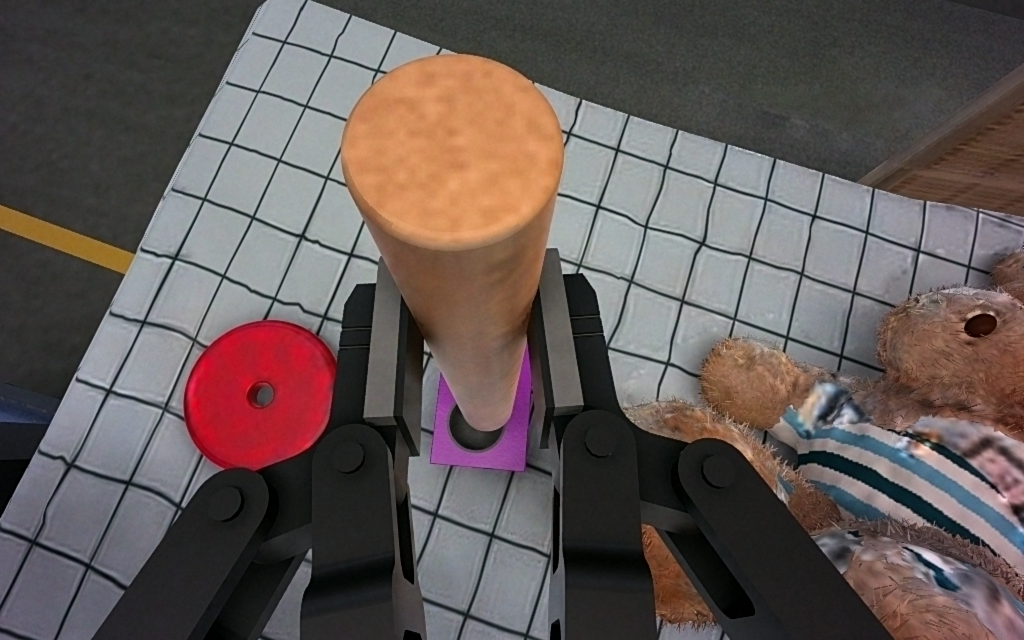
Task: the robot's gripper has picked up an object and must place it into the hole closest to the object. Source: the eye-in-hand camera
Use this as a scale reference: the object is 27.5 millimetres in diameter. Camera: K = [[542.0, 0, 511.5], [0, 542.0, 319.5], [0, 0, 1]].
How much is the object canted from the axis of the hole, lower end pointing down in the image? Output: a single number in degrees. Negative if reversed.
3
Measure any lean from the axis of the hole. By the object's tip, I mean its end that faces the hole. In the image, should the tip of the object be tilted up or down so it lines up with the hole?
up
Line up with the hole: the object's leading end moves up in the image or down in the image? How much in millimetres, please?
down, 7.9 mm
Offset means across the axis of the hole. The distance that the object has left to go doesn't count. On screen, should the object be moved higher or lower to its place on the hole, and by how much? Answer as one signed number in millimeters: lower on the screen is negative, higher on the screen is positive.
-7.9 mm
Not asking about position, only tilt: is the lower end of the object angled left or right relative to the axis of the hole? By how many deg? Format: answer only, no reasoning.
0 deg
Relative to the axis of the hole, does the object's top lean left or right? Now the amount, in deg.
0 deg
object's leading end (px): [487, 405]
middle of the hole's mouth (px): [476, 422]
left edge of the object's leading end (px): [461, 405]
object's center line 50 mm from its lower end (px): [485, 390]
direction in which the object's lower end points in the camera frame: [-0.03, 0.29, 0.96]
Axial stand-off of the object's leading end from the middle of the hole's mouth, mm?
Unclear from nearly end-on: roughly 0 to 30 mm. A side view would help.
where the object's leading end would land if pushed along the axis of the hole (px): [487, 408]
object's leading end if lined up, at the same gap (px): [474, 420]
